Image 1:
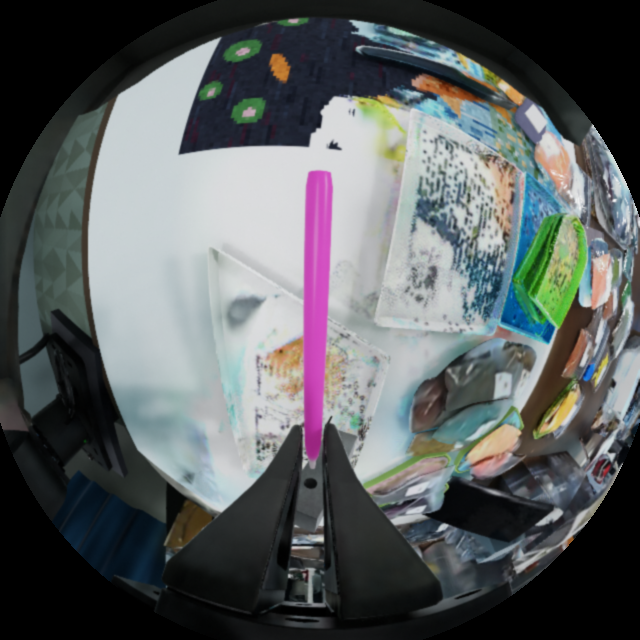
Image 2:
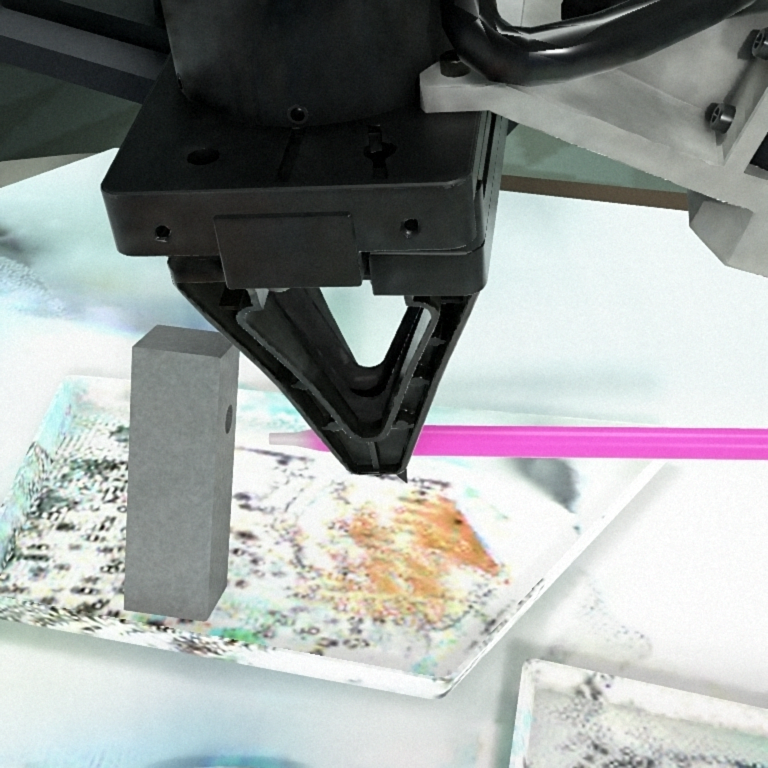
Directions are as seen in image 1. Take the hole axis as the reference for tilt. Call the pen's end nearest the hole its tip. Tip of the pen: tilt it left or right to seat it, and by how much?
Left by 3°
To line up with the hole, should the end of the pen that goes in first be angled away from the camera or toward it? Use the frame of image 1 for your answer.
toward
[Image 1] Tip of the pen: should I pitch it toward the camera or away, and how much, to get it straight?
Toward, 6°
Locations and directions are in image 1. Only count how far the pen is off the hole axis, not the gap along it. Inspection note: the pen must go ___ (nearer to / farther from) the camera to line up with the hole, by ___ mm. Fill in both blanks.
Nearer to, 4.3 mm
